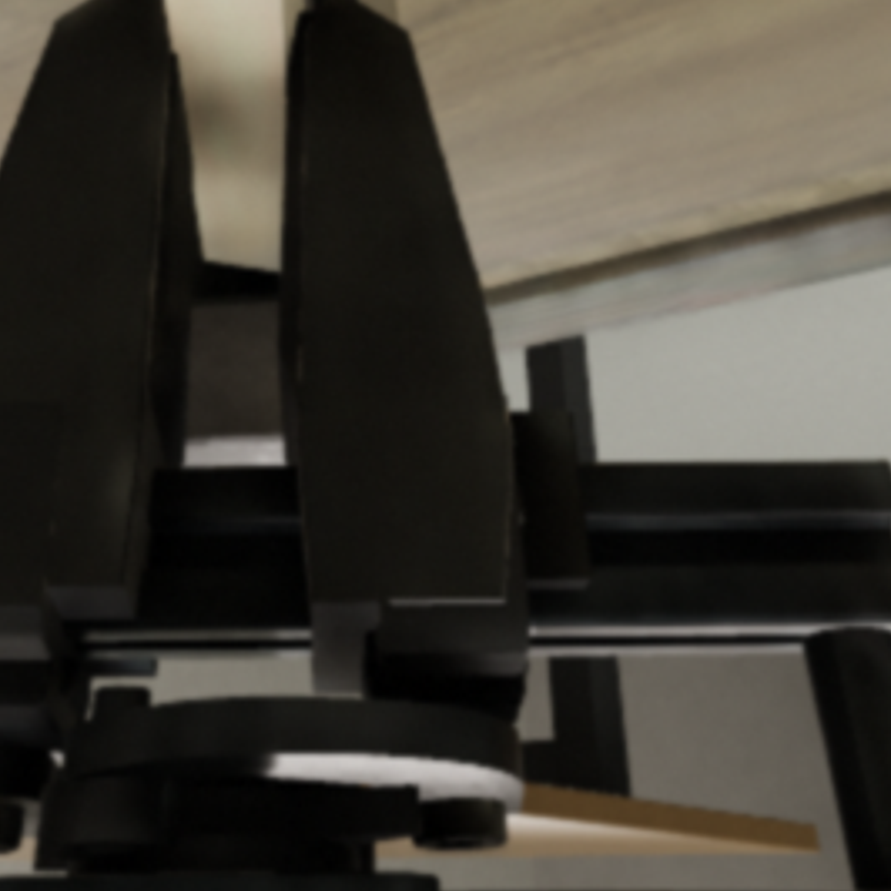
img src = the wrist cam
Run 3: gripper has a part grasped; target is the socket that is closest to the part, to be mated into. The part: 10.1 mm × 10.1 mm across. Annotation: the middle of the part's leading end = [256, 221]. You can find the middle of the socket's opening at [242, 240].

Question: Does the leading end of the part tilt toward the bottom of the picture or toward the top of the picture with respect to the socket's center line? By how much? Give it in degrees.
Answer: 1.6° down
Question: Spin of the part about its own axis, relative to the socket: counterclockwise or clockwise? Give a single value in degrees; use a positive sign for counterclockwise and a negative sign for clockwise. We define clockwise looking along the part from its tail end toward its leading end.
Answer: -7.4
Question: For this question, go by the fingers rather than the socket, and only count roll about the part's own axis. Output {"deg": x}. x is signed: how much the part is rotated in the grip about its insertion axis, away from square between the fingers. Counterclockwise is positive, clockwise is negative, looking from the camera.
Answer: {"deg": -9.1}
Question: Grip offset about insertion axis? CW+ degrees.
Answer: +9.1°
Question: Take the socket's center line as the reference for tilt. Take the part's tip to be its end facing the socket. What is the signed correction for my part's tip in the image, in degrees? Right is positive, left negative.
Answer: 13.4°
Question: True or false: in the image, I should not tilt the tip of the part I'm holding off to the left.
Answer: True
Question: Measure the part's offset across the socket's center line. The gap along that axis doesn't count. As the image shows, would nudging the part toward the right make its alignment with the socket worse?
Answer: Yes
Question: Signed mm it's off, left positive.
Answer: -2.7 mm
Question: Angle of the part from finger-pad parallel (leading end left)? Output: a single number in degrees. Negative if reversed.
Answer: 0.0
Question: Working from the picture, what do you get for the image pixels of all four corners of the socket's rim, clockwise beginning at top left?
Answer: [197, 192], [293, 185], [290, 292], [189, 298]
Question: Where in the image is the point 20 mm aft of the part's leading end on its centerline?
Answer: [250, 140]
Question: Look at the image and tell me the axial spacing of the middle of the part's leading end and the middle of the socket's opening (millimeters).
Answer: 3.8
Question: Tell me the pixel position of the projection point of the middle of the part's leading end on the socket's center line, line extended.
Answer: [232, 228]
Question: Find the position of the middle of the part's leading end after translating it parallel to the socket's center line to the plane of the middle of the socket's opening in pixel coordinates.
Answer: [265, 234]
